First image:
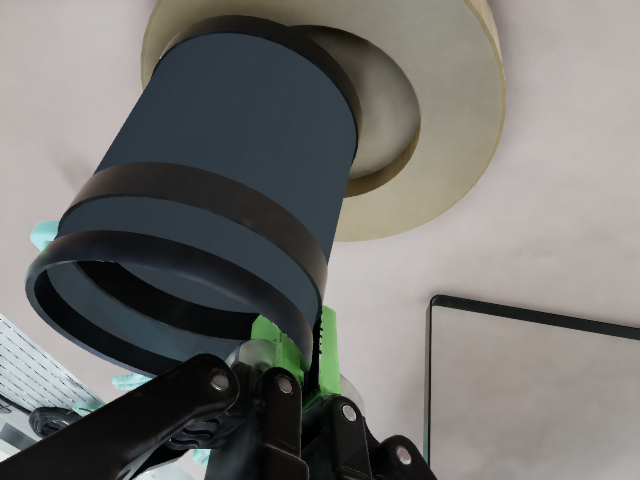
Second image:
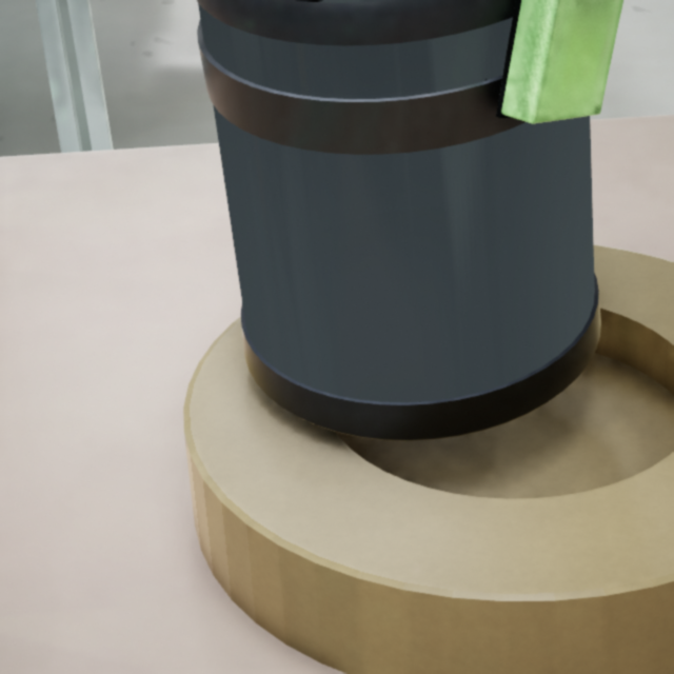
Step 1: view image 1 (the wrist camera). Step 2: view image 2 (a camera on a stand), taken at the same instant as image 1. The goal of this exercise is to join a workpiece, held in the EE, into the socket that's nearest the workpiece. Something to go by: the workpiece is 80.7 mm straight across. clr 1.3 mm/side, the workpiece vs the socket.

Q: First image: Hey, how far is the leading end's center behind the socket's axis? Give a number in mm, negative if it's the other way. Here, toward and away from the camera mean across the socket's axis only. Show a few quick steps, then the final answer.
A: The first image: leading end at (260, 111), socket at (316, 124)
The second image: leading end at (421, 332), socket at (510, 387)
Let g be the gap along the axis, d the offset away from the first image's camera, and s the offset to the right in the first image
s ≈ -22.8 mm
In the first image it looks 1.0 mm out along the axis: 0.6 g + 0.79 d + 0.07 s = 1.0
In the second image it looks 12.4 mm out along the axis: 0.84 g - 0.5 d - 0.2 s = 12.4
Solving: g = 7.8 mm, d = -2.6 mm
So: -2.6
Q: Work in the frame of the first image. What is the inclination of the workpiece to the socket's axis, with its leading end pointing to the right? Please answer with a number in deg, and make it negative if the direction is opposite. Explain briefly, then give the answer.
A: Leading end at (260, 111)
50 mm back along its center line: (221, 209)
If it were straight, that would be at (224, 201)
The difference has a component of 1.7 px to the left
At about 3.1 px/mm, that's 1.7 / 3.1 = 0.5 mm
Its tail end leans asin(0.5 / 50) = 1° that way, so its leading end points to the right
So: 1
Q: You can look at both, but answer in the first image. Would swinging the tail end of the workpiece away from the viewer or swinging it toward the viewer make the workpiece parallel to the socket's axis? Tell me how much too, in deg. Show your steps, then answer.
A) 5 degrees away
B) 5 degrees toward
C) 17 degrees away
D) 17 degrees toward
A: Leading end at (260, 111)
50 mm back along its center line: (221, 209)
If it were straight, that would be at (224, 201)
The difference has a component of 9.1 px away from the viewer
At about 2.01 px/mm, that's 9.1 / 2.01 = 4.5 mm
Its tail end leans asin(4.5 / 50) = 5° that way, so its leading end points toward the viewer
So: B
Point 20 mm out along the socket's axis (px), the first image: (308, 156)
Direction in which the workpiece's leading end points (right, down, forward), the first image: [0.19, -0.79, 0.58]
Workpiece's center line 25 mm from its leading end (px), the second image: (413, 238)
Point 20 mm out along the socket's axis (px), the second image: (510, 309)
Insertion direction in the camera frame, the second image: [0.05, 0.86, 0.51]
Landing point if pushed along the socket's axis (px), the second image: (421, 361)
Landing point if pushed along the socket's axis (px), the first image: (264, 100)
